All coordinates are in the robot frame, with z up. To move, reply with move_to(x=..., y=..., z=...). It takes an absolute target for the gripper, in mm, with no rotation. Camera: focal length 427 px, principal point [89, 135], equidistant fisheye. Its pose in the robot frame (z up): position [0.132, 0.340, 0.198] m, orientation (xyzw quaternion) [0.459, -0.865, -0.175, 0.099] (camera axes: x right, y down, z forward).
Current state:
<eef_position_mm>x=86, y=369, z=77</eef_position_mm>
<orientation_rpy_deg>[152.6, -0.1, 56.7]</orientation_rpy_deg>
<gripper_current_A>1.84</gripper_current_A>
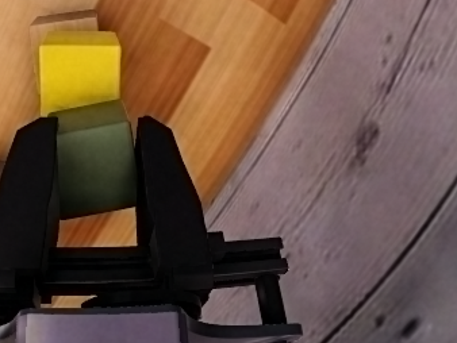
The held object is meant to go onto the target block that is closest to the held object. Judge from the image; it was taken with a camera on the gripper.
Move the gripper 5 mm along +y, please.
move_to(x=86, y=374, z=77)

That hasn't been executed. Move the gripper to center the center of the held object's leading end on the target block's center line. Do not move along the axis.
move_to(x=105, y=361, z=77)

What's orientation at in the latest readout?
[152.6, -0.1, 56.7]
